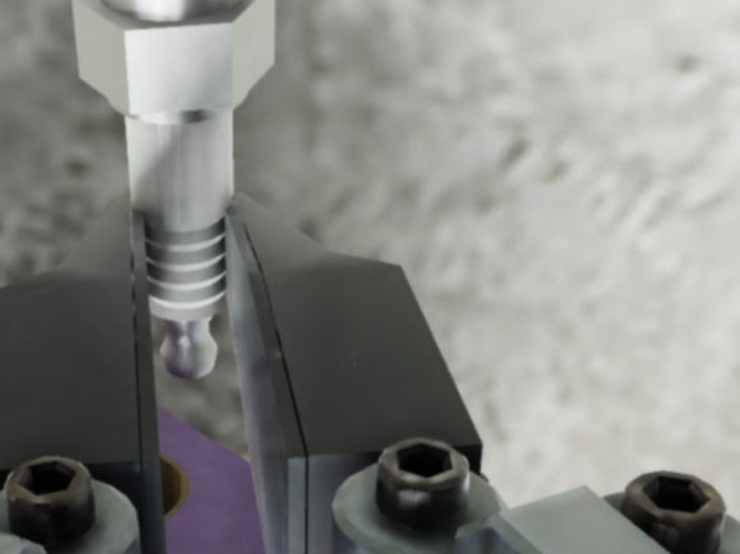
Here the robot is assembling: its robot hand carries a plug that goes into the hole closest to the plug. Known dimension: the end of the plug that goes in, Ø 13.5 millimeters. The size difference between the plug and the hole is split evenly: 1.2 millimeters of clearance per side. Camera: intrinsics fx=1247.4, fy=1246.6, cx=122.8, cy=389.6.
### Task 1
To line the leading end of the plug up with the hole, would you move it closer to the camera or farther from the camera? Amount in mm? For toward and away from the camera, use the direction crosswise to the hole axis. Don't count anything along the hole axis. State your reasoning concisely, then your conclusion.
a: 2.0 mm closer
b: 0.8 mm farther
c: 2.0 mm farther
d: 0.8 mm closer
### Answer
Leading end at (189, 363), hole at (115, 488)
Gap along the axis ≈ 15.5 mm
Pushed straight in, it lands at (192, 474)
Its miss has a component of 10.0 px farther from the camera
Scale that way ≈ 4.93 px/mm
Offset = 10.0 / 4.93 = 2.0 mm
Answer: a
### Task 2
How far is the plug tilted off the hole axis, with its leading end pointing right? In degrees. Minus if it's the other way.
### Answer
1
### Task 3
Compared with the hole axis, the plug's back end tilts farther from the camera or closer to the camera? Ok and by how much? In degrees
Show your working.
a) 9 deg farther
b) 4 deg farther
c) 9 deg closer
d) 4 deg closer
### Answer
If it were straight, the plug would be seen about 59° from end-on
It's seen about 50° from end-on
Its back end leans 59 - 50 = 9° closer to the camera, so its leading end points farther from the camera
Answer: c
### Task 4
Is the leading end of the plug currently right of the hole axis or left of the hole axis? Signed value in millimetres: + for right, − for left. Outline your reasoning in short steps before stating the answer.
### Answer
Leading end at (189, 363), hole at (115, 488)
Gap along the axis ≈ 15.5 mm
Pushed straight in, it lands at (192, 474)
Its miss has a component of 78.2 px right
Scale that way ≈ 8.38 px/mm
Offset = 78.2 / 8.38 = 9.3 mm
Answer: 9.3
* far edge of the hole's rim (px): (115, 449)
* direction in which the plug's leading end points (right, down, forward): [0.07, 0.76, 0.65]
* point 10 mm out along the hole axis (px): (110, 417)
